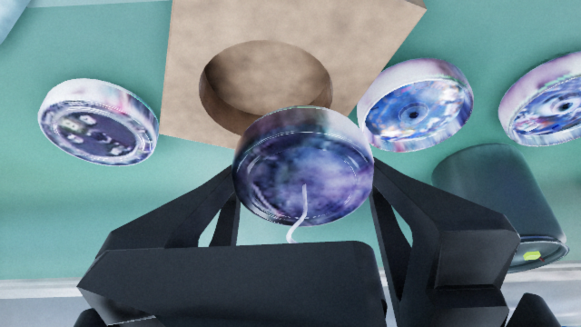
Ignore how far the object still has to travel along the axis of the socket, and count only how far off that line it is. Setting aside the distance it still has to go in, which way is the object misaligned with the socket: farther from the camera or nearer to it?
Farther

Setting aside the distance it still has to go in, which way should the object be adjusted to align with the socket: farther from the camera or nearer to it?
Nearer

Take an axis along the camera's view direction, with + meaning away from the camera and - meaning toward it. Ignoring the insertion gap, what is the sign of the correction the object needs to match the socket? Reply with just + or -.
-

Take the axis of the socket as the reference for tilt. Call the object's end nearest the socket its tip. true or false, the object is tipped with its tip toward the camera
false

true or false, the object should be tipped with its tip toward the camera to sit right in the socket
true

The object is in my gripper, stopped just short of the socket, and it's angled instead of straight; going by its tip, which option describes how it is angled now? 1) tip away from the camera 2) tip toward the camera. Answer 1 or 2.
1

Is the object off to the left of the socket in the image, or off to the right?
It's off to the right.
